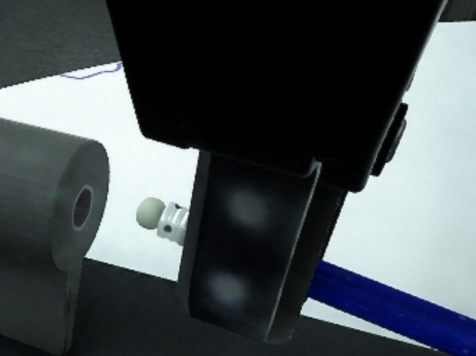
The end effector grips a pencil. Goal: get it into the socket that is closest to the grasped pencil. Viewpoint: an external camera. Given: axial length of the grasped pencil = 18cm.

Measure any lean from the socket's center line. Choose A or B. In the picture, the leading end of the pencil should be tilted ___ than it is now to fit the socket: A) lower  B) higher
A
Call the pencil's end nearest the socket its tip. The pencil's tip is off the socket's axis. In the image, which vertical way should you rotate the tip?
Down
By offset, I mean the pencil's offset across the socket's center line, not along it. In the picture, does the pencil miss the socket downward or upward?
It misses upward in the picture.
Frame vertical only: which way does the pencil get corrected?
Toward the bottom
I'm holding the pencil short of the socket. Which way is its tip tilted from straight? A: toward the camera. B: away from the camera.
A
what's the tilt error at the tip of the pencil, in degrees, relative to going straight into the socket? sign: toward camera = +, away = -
+3°
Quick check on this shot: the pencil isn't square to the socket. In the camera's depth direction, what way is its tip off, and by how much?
Toward the camera, 3°
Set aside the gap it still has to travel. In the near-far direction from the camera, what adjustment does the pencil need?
Move it farther from the camera.
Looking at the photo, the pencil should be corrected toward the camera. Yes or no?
No
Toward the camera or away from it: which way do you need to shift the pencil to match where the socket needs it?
Away
